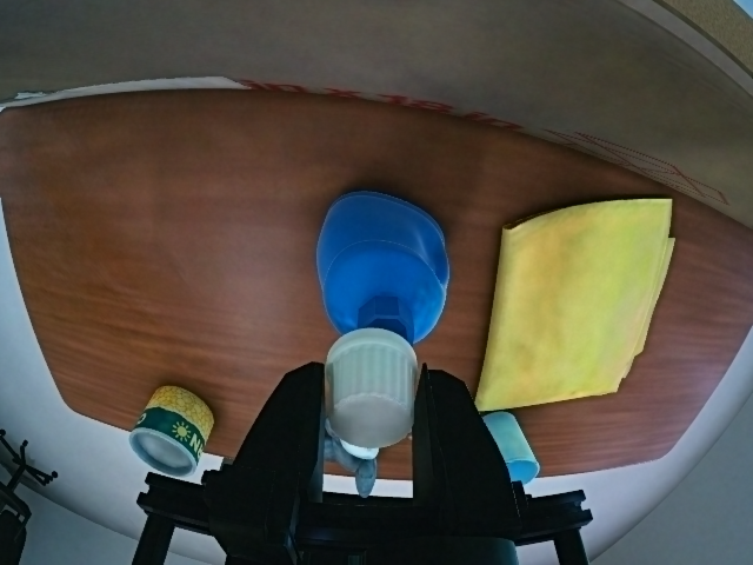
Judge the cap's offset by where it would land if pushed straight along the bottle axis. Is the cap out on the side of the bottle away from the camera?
No
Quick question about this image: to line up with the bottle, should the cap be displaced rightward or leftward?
It should be displaced rightward.
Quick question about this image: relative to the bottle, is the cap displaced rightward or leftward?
It's displaced leftward.
